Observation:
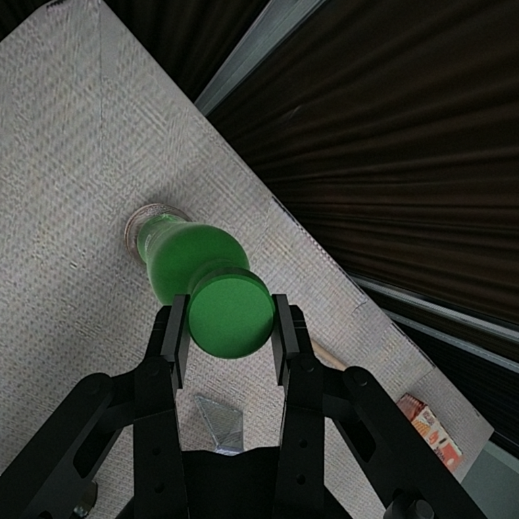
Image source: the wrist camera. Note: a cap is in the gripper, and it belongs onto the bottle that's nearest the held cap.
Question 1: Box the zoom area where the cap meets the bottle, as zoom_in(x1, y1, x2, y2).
zoom_in(170, 240, 320, 390)
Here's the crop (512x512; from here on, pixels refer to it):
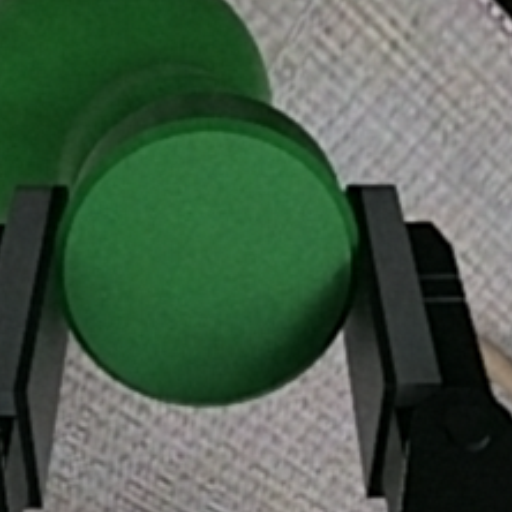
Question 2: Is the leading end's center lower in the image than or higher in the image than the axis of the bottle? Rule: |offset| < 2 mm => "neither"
lower
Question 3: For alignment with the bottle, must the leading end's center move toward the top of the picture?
yes
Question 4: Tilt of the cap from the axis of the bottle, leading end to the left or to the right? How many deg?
right, 18°
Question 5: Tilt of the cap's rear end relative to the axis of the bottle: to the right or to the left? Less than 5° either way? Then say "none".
left
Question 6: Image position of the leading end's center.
[208, 225]
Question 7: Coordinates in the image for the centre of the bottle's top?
[187, 186]
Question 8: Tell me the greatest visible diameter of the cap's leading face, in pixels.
277 px
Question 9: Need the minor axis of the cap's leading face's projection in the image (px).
261 px
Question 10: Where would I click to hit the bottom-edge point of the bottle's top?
[189, 289]
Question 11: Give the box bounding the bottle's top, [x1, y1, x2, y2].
[79, 81, 286, 290]
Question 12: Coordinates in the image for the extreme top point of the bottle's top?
[185, 80]
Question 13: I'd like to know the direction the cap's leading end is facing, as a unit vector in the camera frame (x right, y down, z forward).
[-0.09, -0.19, 0.98]
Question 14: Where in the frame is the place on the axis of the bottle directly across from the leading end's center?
[208, 206]
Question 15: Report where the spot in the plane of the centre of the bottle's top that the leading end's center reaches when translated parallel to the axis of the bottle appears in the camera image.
[187, 205]
